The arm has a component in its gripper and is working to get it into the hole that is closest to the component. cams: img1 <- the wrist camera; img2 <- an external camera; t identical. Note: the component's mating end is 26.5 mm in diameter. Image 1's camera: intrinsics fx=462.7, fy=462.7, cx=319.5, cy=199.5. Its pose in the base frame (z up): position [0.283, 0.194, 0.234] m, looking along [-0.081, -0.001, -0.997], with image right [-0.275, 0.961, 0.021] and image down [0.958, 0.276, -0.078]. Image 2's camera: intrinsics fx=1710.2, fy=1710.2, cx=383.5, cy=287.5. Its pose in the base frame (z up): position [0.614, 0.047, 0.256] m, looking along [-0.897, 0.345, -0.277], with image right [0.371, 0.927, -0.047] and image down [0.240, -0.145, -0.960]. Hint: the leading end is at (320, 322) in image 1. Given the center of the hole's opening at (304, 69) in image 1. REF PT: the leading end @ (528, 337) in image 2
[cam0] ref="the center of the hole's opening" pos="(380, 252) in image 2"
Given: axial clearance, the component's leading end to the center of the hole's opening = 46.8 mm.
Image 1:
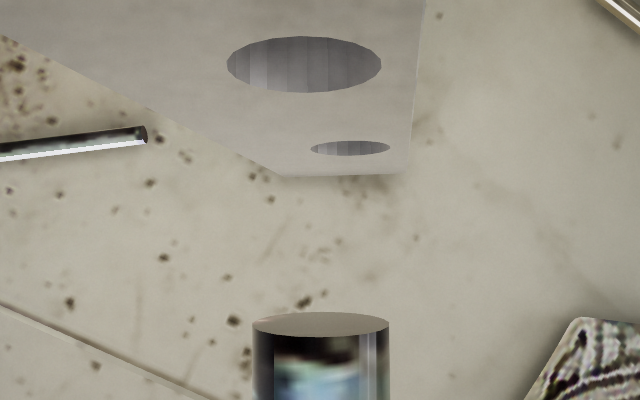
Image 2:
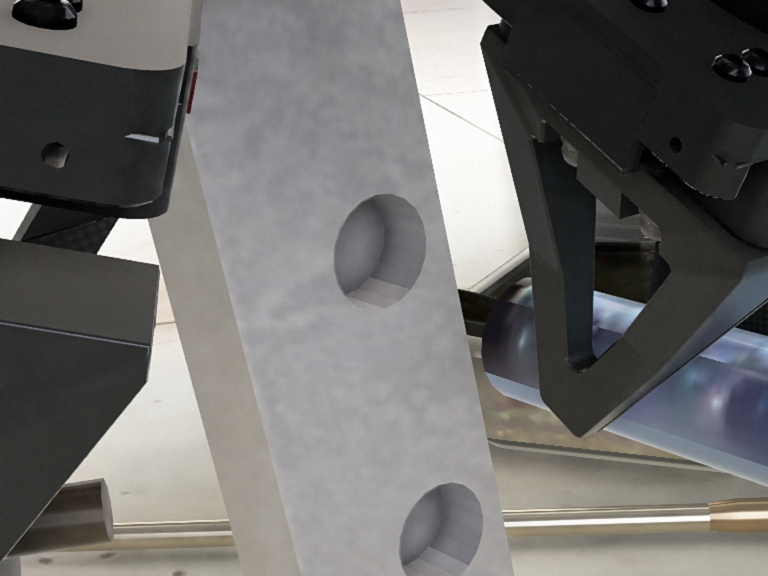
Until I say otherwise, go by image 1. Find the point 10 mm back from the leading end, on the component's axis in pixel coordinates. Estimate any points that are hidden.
(320, 375)
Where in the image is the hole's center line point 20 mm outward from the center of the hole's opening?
(305, 179)
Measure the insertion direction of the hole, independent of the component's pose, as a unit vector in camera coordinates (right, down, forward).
[-0.01, -1.00, 0.08]
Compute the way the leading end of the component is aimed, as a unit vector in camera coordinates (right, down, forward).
[-0.01, -1.00, 0.08]
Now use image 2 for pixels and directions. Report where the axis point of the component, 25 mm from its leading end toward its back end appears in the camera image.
(611, 363)
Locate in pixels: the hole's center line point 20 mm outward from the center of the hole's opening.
(436, 267)
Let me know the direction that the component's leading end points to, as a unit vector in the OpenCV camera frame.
[-0.62, -0.18, 0.77]
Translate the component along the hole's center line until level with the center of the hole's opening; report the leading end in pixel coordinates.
(392, 295)
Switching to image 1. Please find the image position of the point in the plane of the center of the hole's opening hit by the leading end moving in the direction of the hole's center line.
(318, 88)
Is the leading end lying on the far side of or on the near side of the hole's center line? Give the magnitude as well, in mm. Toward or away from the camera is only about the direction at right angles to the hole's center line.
11.2 mm to the far side
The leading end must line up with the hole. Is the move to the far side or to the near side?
Near side
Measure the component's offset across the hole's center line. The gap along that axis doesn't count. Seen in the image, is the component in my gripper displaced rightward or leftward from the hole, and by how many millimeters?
Rightward, 2.6 mm
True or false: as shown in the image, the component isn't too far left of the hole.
True
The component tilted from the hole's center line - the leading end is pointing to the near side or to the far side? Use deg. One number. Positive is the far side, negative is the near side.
0
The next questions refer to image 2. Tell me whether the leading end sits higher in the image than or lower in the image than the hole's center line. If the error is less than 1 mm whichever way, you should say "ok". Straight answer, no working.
Lower
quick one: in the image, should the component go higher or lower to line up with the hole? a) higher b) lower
a
